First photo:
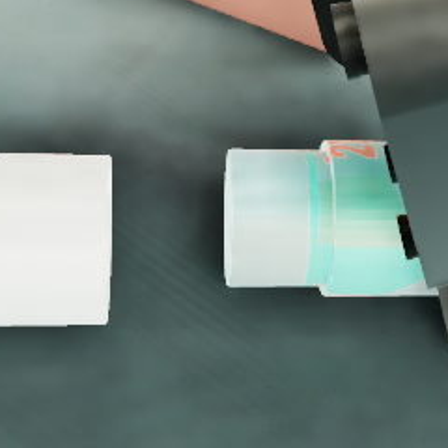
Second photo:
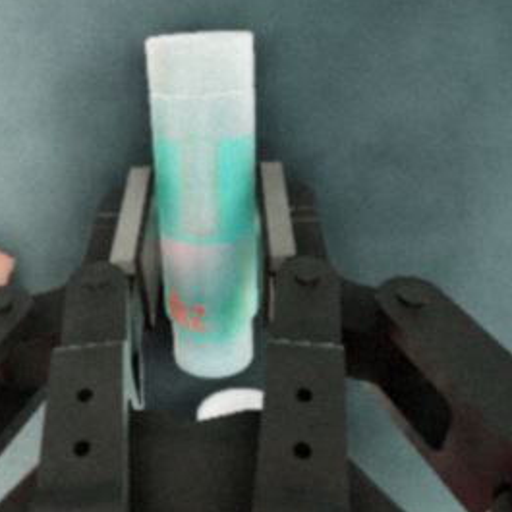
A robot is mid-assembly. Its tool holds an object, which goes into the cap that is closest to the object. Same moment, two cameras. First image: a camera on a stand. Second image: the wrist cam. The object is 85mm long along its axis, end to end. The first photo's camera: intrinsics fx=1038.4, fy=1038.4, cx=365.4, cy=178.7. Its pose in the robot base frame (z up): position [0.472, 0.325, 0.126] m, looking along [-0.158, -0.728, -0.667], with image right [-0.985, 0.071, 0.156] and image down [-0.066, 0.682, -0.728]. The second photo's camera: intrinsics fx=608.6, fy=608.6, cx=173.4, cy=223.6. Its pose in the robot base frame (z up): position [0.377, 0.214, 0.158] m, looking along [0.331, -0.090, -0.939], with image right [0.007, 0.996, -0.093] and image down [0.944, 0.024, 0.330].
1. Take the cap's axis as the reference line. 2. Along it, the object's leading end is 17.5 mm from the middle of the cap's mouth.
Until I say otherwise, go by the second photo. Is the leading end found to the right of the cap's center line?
no

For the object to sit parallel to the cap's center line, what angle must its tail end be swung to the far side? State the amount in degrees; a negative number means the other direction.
1

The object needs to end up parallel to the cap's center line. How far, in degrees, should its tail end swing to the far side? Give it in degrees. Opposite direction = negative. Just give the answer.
1

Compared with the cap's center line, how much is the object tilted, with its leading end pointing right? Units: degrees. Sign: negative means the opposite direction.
-1

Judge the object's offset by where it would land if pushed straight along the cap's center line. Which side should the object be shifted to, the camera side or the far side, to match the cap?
The camera side, 2 mm.

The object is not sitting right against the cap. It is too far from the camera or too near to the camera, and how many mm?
Too far from the camera, by 2 mm.
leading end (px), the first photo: (227, 217)
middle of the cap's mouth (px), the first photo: (108, 239)
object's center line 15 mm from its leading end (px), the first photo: (323, 217)
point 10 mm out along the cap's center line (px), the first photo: (178, 240)
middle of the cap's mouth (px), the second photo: (240, 413)
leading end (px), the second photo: (213, 355)
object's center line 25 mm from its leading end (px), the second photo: (209, 274)
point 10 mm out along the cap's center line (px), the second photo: (239, 382)
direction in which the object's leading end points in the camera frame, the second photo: [0.06, 0.94, 0.35]
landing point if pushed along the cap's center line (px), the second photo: (216, 409)
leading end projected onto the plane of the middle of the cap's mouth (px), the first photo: (110, 215)
